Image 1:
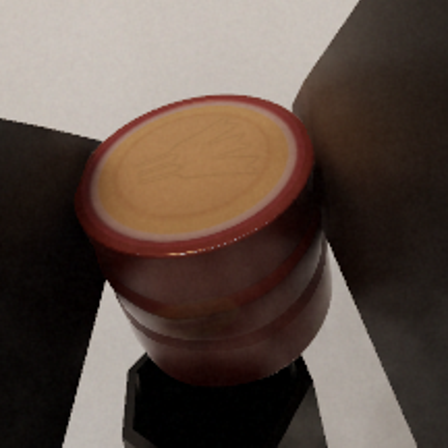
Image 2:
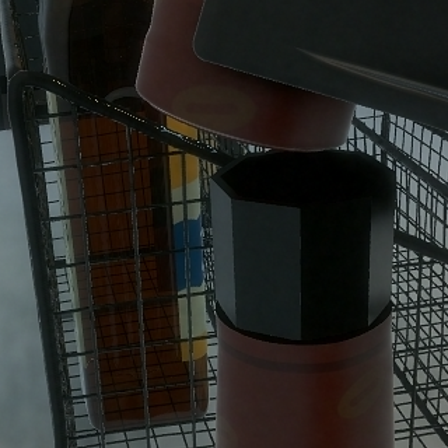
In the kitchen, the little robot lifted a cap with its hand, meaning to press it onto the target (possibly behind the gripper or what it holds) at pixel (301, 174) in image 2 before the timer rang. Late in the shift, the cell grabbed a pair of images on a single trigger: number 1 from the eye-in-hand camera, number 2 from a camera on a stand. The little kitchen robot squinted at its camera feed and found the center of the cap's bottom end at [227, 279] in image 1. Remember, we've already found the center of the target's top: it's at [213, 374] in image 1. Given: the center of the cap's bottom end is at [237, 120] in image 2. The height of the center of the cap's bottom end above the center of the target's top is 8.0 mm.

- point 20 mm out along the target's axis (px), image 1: [180, 243]
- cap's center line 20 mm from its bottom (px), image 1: [198, 181]
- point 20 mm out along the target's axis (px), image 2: [300, 37]
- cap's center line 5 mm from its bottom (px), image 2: [246, 87]
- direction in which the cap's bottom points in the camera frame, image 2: [-0.23, 0.88, 0.41]
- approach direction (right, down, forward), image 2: [0.08, 0.89, 0.45]
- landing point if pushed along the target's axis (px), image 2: [239, 172]
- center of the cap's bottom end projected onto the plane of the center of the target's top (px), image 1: [238, 325]

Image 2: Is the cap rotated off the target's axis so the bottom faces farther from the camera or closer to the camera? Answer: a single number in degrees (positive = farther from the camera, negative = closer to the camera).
-4

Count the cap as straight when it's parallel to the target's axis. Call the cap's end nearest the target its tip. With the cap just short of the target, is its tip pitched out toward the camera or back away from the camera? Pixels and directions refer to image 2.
Out toward the camera

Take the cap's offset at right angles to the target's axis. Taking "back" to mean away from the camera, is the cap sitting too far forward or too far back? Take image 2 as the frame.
too far back

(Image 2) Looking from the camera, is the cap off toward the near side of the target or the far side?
Far side

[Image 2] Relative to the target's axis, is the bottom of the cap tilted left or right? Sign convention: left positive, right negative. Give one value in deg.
+18

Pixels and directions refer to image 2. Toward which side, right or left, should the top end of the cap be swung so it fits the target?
left

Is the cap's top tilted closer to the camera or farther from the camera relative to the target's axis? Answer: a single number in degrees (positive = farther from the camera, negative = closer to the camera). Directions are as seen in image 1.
-18

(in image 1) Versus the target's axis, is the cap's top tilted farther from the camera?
no
